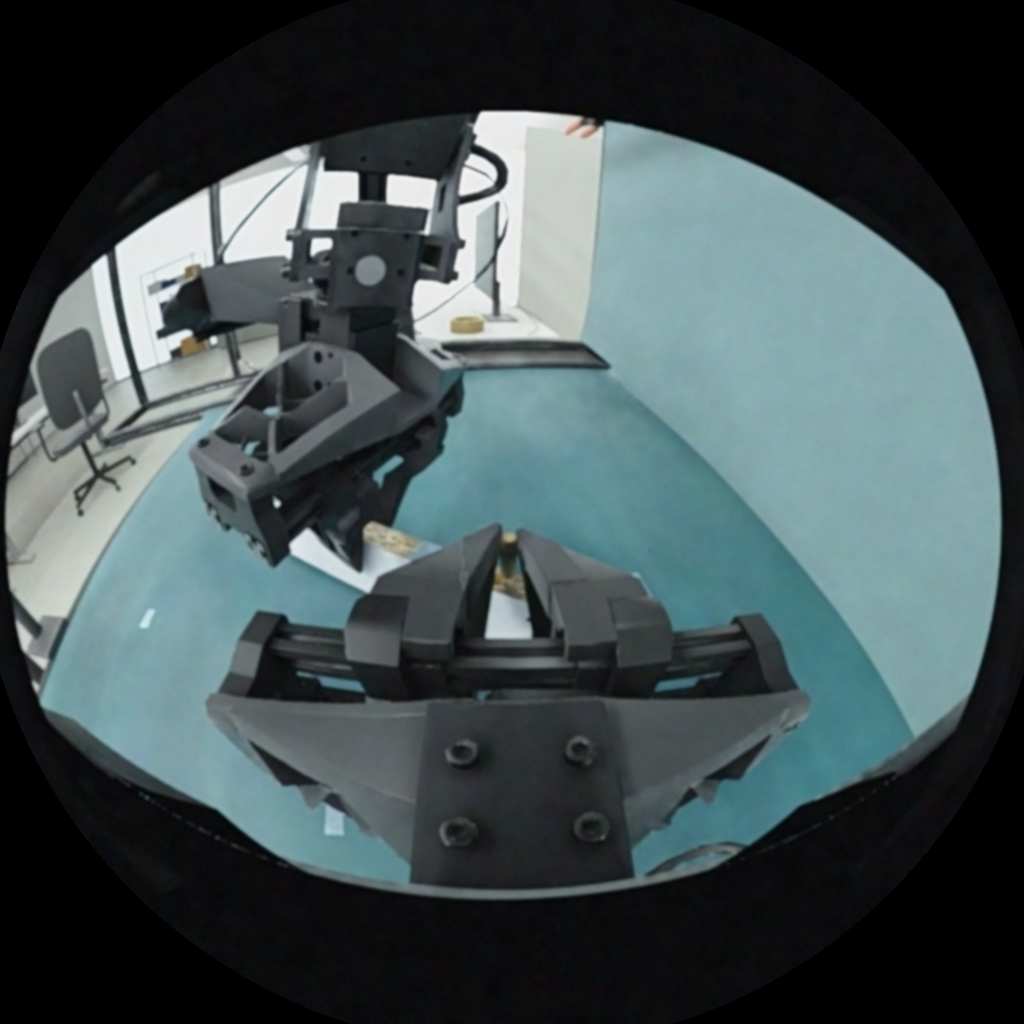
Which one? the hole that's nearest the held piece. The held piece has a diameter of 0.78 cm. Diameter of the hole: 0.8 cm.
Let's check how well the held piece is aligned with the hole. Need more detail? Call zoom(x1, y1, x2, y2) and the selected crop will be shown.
zoom(450, 500, 550, 600)
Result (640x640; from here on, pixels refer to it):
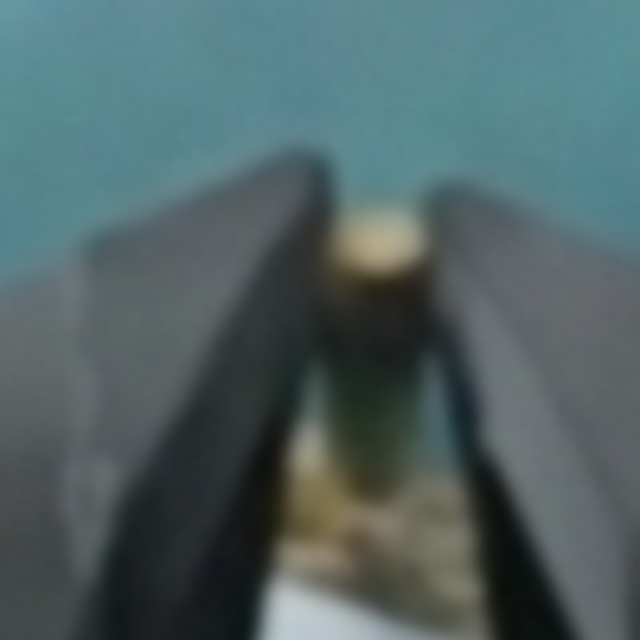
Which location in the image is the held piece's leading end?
(371, 478)
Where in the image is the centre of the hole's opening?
(305, 508)
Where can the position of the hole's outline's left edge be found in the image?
(252, 505)
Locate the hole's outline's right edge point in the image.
(358, 510)
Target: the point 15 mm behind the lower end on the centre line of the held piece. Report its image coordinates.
(374, 338)
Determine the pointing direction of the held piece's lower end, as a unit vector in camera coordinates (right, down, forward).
[-0.02, 0.77, 0.64]
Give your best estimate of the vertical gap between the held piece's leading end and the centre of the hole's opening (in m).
0.0059
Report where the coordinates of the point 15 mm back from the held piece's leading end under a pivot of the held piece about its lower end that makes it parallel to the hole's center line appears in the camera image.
(379, 338)
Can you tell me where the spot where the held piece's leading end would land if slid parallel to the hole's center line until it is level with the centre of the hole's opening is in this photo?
(368, 527)
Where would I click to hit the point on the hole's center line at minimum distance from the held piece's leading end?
(306, 458)
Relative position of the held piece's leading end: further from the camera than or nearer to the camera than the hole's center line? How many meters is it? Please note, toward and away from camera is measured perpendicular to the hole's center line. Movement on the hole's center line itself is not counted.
0.0017 m nearer
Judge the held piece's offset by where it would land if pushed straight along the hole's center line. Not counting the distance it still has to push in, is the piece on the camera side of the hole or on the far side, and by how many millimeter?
On the camera side, 1.7 mm.
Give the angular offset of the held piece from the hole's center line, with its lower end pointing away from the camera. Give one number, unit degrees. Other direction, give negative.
0
